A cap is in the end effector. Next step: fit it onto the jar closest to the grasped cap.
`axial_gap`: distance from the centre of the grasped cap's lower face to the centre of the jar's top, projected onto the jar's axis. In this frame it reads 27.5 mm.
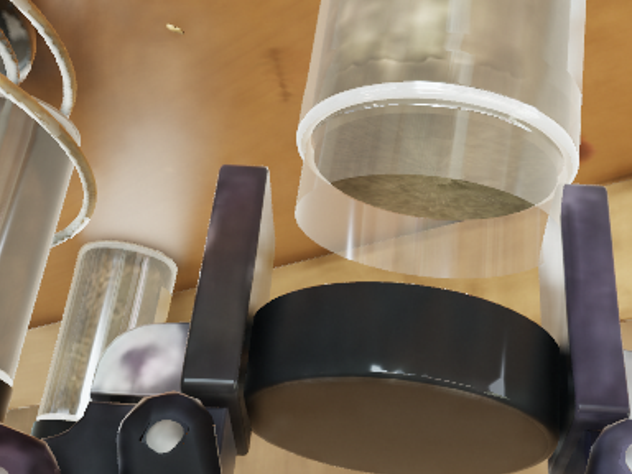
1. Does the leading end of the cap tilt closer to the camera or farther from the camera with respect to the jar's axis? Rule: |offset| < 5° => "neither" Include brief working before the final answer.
If it were straight, the cap would be seen about 75° from end-on
It's seen about 68° from end-on
Its rear end leans 75 - 68 = 7° closer to the camera, so its leading end points farther from the camera
So: Farther
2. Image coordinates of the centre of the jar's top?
(434, 171)
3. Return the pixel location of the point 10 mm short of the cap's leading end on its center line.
(397, 416)
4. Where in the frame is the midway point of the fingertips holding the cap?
(411, 202)
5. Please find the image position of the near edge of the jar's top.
(441, 113)
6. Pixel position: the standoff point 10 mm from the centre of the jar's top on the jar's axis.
(427, 232)
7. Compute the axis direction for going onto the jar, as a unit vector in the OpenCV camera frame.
[0.12, -0.90, 0.41]
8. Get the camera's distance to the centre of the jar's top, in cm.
15.9 cm
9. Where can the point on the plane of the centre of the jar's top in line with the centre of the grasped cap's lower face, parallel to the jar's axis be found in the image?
(423, 176)
